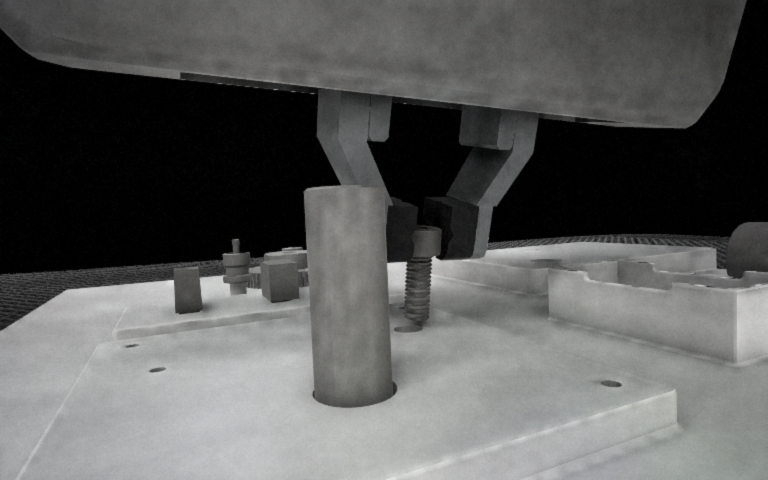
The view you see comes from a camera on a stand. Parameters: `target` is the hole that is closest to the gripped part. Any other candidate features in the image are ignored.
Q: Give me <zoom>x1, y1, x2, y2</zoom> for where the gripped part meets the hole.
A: <zoom>320, 190, 490, 360</zoom>
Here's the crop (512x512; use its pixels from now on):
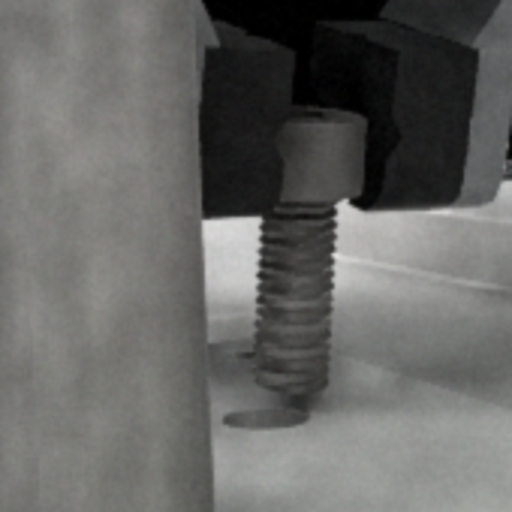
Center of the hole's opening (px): (265, 417)
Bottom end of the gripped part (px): (289, 381)
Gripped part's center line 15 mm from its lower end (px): (297, 241)
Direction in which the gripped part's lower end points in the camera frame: [-0.04, 0.99, 0.15]
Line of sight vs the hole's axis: 76°
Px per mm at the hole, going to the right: 9.7
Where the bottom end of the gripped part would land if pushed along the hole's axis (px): (291, 408)
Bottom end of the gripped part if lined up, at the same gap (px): (264, 389)

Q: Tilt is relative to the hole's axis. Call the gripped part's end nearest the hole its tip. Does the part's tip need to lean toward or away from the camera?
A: It needs to lean toward the camera.

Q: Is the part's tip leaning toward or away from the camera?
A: It's leaning away from the camera.

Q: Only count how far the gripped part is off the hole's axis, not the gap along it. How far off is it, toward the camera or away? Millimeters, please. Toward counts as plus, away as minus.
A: -3.3 mm

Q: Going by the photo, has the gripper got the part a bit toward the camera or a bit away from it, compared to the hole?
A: A bit away from the camera, 3.3 mm.

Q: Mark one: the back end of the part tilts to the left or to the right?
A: right
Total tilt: 7°
